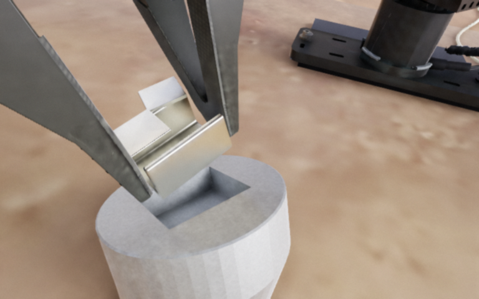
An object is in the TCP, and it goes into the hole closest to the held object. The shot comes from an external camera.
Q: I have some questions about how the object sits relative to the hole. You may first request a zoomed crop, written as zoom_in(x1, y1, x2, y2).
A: zoom_in(90, 79, 310, 299)
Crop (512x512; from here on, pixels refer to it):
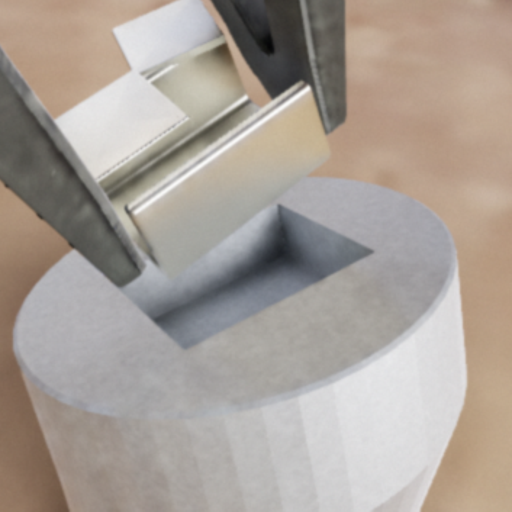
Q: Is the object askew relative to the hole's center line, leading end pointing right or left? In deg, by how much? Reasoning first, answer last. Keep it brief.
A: Leading end at (215, 186)
20 mm back along its center line: (172, 97)
If it were straight, that would be at (190, 71)
The difference has a component of 22.2 px left
At about 6.67 px/mm, that's 22.2 / 6.67 = 3.3 mm
Its tail end leans asin(3.3 / 20) = 9° that way, so its leading end points right
So: Right, 9°
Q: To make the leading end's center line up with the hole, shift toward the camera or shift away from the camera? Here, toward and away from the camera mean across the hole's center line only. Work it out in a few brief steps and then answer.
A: Leading end at (215, 186), hole at (239, 264)
Gap along the axis ≈ 16.7 mm
Pushed straight in, it lands at (233, 272)
Its miss has a component of 6.3 px toward the camera
Scale that way ≈ 2.72 px/mm
Offset = 6.3 / 2.72 = 2.3 mm
So: Away
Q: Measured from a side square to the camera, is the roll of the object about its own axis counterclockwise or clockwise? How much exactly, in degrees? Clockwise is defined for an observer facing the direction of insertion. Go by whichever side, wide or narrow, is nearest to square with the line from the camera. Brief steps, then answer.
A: Across its leading end, its midline runs from (135, 246) to (288, 132)
Square to the camera, that would run from (125, 229) to (301, 146)
So it's rolled about 17° counterclockwise
So: Counterclockwise, 17°
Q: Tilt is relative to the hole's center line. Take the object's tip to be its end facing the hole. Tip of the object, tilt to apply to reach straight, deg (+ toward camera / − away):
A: 21°
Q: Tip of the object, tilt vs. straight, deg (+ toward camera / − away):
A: -21°
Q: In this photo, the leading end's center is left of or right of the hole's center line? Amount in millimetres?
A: Left, 1.2 mm
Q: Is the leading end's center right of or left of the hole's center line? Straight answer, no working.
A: Left
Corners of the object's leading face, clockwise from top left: (101, 209), (248, 105), (332, 163), (174, 287)
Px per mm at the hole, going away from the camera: 2.7
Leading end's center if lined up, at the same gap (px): (221, 180)
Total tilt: 23°
